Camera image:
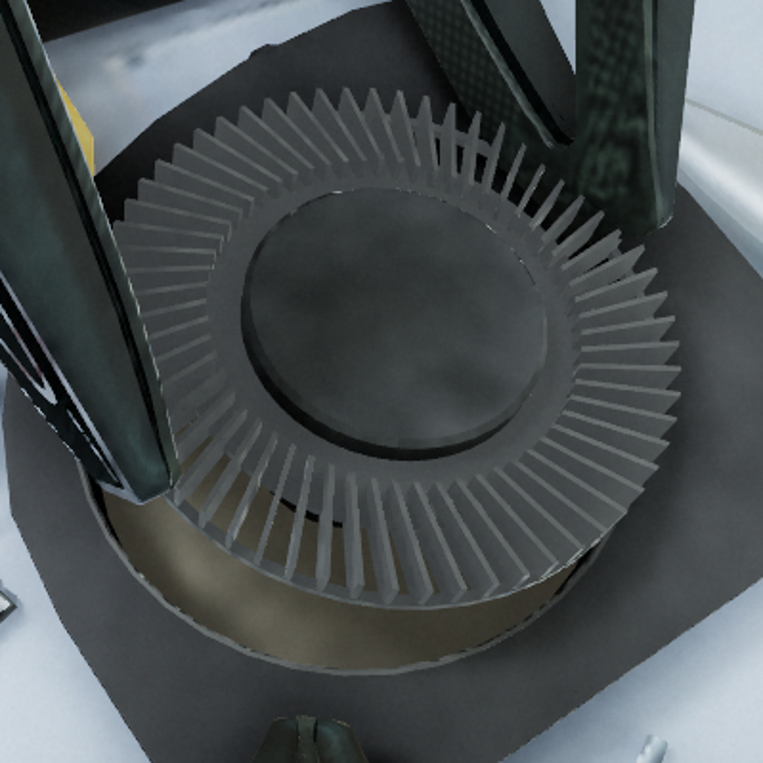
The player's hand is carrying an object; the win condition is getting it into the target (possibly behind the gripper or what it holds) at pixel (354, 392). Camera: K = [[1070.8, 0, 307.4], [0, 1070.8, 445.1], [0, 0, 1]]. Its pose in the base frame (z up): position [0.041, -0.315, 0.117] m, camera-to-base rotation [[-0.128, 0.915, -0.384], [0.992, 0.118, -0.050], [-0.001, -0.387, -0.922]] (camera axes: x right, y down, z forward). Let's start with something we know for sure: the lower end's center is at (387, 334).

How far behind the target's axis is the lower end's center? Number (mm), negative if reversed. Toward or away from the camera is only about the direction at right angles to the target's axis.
3

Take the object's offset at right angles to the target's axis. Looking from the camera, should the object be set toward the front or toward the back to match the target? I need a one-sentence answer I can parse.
It should be set toward the front.

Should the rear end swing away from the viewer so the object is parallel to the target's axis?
no

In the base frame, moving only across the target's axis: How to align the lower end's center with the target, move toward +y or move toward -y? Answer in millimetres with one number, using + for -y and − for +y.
3

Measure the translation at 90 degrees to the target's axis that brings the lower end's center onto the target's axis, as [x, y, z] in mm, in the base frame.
[3.1, -2.8, 0.0]

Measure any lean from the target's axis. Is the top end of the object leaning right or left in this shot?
Right.

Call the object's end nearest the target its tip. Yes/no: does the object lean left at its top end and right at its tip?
no

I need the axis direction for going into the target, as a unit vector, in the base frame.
[0.00, 0.00, -1.00]
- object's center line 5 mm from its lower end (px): (398, 307)
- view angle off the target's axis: 26 deg
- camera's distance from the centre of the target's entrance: 11.7 cm
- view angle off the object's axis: 35 deg
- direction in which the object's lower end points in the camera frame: [-0.15, 0.45, 0.88]
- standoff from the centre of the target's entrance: 8 mm
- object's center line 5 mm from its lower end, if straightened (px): (391, 310)
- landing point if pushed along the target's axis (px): (382, 370)
